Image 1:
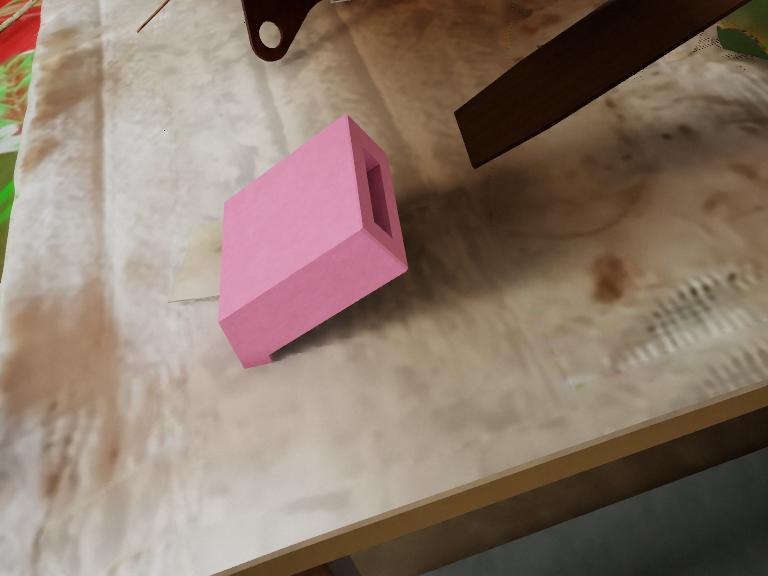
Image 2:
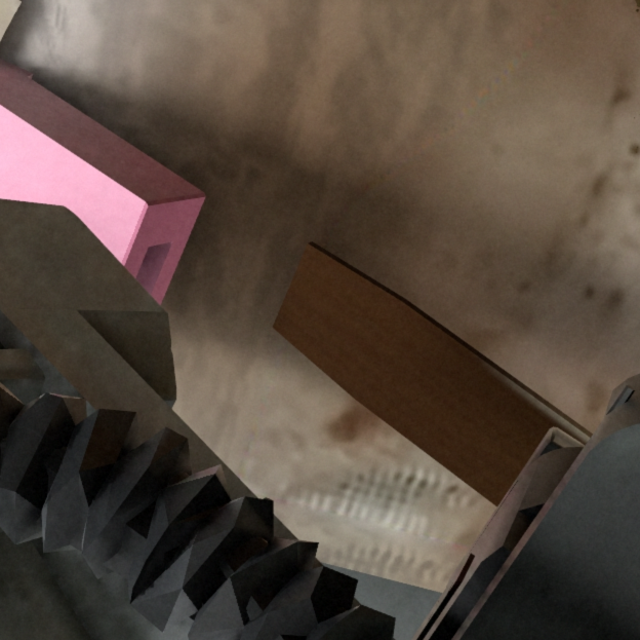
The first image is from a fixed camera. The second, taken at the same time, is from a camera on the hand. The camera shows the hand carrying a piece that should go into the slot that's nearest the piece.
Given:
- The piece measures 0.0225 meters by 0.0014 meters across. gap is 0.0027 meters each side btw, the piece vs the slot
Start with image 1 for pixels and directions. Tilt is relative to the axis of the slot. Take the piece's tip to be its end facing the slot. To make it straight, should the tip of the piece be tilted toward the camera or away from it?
The tip should be tilted 3° toward the camera.
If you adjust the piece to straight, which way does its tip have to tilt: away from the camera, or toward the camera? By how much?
Toward the camera, 3 degrees
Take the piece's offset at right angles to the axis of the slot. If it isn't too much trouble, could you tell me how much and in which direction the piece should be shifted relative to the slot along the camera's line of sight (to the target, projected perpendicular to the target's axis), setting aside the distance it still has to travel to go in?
20.0 mm toward the camera
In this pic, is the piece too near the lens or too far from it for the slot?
Too far
